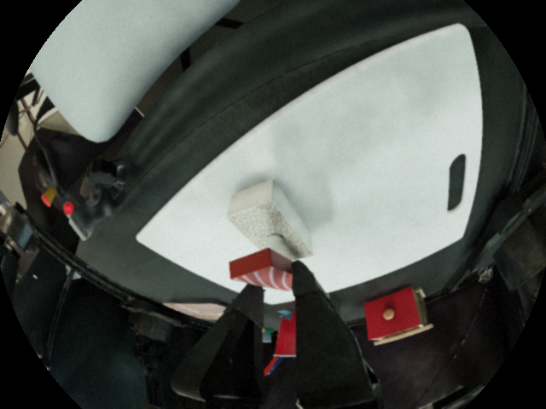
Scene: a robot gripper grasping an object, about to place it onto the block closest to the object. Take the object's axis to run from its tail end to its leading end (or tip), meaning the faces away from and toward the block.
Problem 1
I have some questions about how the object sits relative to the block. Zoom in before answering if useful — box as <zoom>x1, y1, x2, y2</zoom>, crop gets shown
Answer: <zoom>200, 200, 330, 330</zoom>
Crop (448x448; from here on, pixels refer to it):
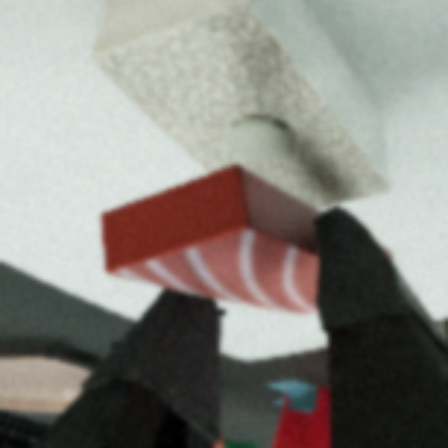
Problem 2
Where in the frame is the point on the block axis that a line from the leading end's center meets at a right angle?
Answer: [255, 237]
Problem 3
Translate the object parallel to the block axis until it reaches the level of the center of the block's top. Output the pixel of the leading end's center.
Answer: [276, 143]
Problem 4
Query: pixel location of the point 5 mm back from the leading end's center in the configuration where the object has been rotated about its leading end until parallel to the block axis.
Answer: [275, 262]
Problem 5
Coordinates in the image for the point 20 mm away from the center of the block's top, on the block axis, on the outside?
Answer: [255, 229]
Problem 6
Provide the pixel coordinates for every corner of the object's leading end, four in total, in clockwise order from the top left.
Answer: [95, 213], [237, 161], [391, 248], [296, 279]
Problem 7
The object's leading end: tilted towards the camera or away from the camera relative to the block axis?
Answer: towards
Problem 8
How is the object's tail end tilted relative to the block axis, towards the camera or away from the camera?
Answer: away
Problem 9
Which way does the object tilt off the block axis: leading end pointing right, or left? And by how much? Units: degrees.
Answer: left, 12 degrees
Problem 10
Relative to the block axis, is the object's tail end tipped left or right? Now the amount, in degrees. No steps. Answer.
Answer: right, 12 degrees
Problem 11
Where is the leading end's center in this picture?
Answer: [275, 238]
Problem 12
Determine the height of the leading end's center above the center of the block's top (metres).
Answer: 0.022 m
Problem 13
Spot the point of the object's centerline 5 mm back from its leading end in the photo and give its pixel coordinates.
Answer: [281, 263]
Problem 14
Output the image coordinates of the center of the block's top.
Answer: [257, 142]
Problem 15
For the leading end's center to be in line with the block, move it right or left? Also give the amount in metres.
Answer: left, 0.004 m
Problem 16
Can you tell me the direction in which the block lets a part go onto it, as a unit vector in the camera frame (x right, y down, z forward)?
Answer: [0.02, -0.71, 0.70]
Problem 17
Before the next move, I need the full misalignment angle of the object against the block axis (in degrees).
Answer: 15 degrees
